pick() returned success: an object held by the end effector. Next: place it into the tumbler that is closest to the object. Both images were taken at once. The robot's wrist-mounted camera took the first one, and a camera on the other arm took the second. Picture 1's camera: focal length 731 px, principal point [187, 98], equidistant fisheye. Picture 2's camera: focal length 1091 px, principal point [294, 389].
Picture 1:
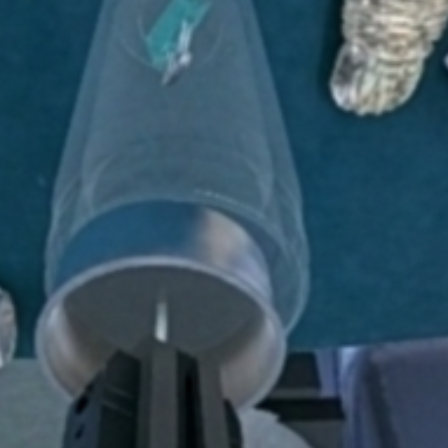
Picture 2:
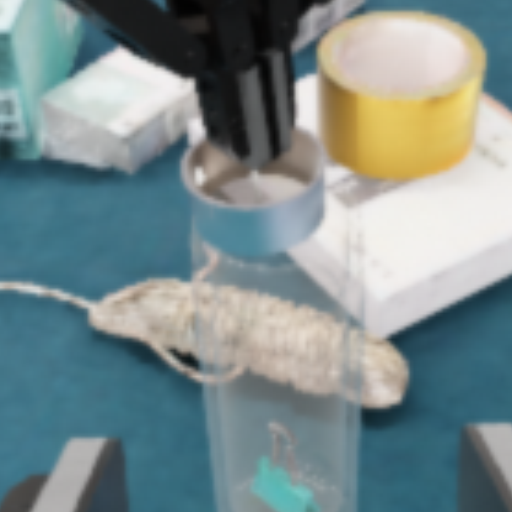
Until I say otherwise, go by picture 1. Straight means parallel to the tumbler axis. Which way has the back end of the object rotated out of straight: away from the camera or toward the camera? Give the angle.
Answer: Toward the camera, 2.9°
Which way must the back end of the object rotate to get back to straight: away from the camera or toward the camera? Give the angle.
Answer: Away from the camera, 2.9°
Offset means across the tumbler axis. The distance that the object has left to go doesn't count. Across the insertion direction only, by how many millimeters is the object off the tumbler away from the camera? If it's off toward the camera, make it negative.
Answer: -5.3 mm
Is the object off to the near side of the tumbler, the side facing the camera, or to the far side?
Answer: near
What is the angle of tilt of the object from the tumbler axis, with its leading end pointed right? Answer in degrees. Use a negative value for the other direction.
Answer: +0.7
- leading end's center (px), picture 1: [162, 288]
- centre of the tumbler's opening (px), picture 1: [177, 297]
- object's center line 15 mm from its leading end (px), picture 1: [160, 333]
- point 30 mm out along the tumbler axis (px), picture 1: [177, 397]
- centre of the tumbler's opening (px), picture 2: [276, 214]
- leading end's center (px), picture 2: [259, 212]
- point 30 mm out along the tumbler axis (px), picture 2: [274, 144]
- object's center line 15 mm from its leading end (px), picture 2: [255, 177]
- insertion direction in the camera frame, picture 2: [0.02, 0.68, 0.74]
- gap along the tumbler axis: 0.0028 m
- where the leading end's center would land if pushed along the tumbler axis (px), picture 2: [260, 218]
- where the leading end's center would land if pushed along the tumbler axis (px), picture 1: [163, 280]
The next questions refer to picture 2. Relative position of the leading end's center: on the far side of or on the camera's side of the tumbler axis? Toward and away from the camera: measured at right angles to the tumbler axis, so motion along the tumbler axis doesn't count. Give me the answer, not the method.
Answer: camera's side
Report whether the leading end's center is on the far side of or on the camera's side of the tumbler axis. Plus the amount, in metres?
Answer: camera's side, 0.0017 m
